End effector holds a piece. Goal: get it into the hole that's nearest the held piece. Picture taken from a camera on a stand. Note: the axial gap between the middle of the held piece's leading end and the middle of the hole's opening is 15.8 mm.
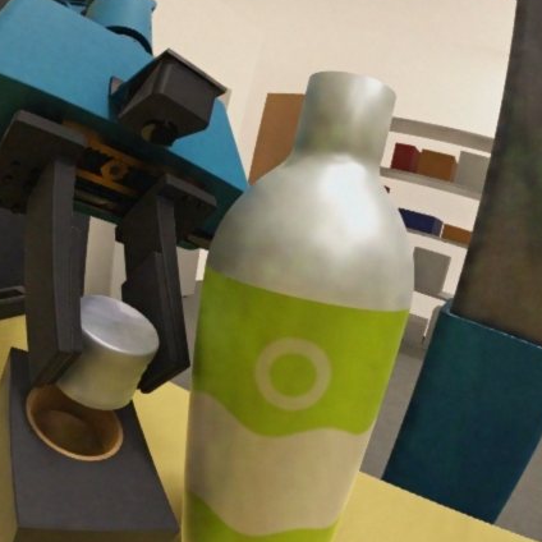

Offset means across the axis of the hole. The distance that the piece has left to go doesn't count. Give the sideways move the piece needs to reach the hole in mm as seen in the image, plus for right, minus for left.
+1.0 mm
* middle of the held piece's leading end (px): (91, 379)
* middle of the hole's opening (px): (75, 417)
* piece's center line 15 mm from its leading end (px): (107, 341)
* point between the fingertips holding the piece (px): (111, 374)
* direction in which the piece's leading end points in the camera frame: [-0.58, 0.75, 0.31]
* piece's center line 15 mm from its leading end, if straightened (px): (110, 342)
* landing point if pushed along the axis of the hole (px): (74, 414)
